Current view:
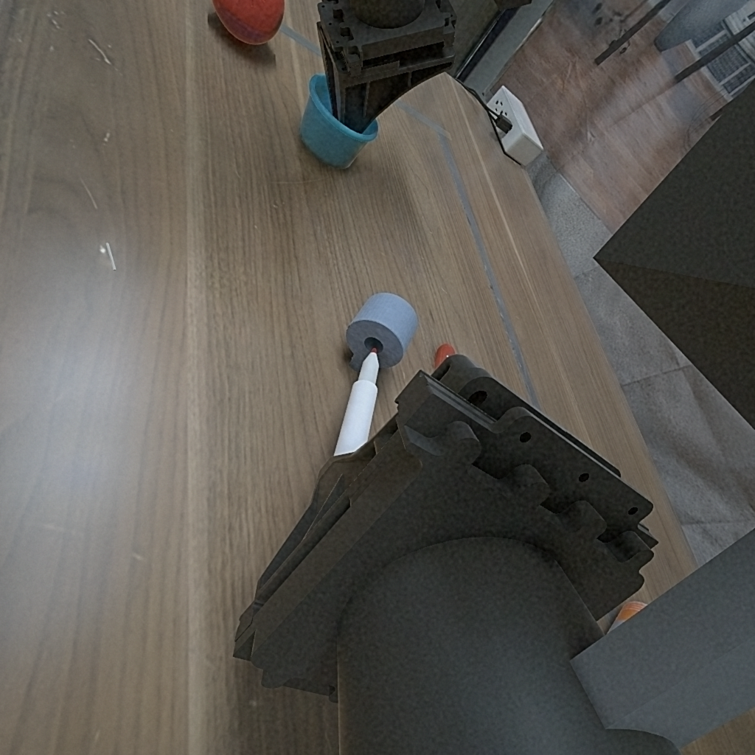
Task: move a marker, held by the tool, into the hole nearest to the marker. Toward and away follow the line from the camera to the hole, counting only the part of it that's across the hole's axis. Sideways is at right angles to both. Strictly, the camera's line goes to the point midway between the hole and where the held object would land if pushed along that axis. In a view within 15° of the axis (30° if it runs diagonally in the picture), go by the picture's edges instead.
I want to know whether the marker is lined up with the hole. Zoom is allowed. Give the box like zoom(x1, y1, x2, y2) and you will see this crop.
zoom(310, 310, 410, 410)
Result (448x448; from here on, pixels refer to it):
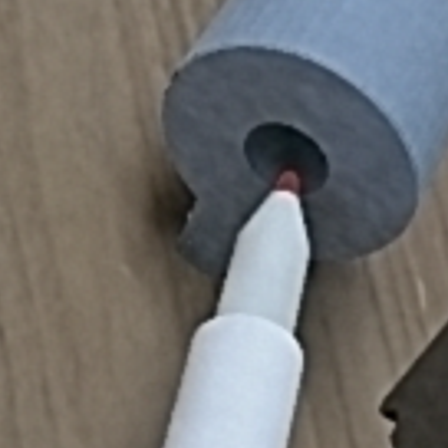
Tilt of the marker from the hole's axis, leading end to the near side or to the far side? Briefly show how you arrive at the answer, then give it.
If it were straight, the marker would be seen about 48° from end-on
It's seen about 42° from end-on
Its tail end leans 48 - 42 = 6° to the near side, so its leading end points to the far side
Answer: Far side
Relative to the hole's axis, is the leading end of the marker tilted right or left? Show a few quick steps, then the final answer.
Leading end at [290, 172]
50 mm back along its center line: [233, 414]
If it were straight, that would be at [152, 403]
The difference has a component of 74.1 px right
At about 7.31 px/mm, that's 74.1 / 7.31 = 10.1 mm
Its tail end leans asin(10.1 / 50) = 12° that way, so its leading end points left
Answer: Left
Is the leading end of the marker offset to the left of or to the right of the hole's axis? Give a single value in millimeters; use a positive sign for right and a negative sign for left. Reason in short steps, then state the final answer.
Leading end at [290, 172], hole at [286, 159]
Gap along the axis ≈ 2.1 mm
Pushed straight in, it lands at [295, 164]
Its miss has a component of 10.8 px right
Scale that way ≈ 6.33 px/mm
Offset = 10.8 / 6.33 = 1.7 mm
Answer: 1.7
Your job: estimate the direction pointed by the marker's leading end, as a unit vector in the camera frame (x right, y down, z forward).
[0.15, -0.71, 0.68]
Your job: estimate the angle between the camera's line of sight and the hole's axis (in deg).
47 degrees
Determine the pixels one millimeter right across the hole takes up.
6.3
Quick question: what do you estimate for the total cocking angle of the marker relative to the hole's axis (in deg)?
13 degrees
